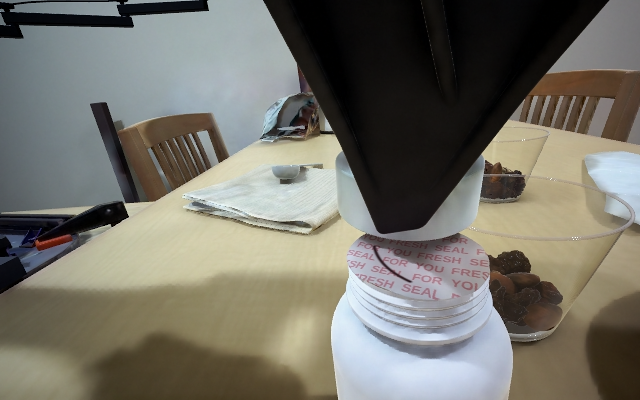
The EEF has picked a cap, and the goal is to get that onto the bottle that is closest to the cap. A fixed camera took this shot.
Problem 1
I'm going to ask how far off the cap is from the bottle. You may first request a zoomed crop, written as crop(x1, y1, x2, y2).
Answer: crop(300, 80, 600, 380)
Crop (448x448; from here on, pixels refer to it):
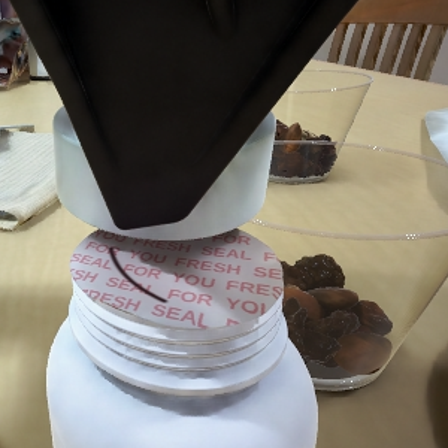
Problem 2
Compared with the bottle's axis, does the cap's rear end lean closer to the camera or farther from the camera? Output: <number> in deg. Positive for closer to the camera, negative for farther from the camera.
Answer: 6
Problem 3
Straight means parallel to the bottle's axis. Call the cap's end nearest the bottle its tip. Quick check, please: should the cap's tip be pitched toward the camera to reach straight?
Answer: Yes
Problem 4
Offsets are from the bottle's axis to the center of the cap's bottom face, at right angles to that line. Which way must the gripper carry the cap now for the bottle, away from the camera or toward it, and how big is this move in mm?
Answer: Toward the camera, 22.4 mm.
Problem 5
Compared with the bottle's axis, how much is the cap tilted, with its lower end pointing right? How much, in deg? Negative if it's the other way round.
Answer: -3
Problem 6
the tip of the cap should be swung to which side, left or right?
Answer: right
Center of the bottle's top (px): (173, 256)
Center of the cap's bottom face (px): (154, 184)
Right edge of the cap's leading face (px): (262, 188)
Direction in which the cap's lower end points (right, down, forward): [0.09, 0.89, 0.45]
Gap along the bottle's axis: 5.3 mm
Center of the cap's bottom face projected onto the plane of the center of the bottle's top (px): (154, 205)
